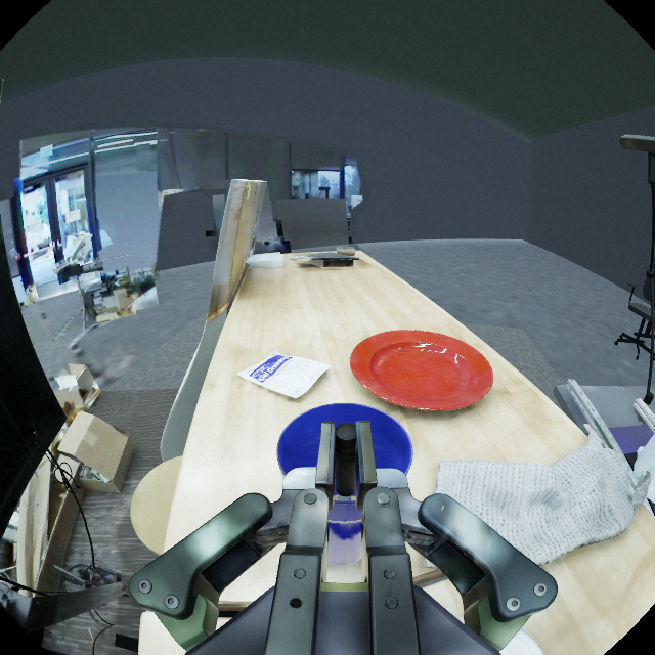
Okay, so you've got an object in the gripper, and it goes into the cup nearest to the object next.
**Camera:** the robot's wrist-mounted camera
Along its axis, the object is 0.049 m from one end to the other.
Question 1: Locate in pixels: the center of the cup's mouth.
(345, 445)

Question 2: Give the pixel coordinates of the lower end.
(345, 487)

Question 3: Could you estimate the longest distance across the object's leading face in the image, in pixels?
22 px

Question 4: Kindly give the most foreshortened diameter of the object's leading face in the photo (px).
17 px

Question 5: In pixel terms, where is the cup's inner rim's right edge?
(410, 445)

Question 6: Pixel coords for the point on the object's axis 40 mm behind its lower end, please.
(347, 442)

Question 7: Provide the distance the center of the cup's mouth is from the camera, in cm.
19.3 cm

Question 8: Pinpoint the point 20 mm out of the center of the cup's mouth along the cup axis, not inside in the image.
(346, 423)

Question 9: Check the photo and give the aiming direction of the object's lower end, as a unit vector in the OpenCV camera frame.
[0.03, 0.89, 0.45]

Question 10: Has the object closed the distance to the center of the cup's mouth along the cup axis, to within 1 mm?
Yes

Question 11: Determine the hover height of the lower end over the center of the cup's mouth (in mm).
0.7 mm

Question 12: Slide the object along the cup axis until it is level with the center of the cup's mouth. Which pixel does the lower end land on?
(345, 488)

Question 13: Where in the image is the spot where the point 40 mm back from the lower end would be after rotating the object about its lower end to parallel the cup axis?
(348, 441)

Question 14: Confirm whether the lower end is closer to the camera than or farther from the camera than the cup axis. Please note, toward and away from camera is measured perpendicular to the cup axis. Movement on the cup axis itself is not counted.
Closer

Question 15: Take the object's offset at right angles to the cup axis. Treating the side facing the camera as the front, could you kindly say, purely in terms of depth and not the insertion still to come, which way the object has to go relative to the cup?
Toward the back

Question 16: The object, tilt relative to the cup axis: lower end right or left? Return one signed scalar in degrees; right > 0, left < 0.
+1

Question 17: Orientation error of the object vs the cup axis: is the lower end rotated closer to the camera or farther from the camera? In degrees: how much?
Farther, 1 degree

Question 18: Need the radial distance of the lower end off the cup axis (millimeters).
33.6 mm

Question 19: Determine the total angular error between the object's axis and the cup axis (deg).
2 degrees
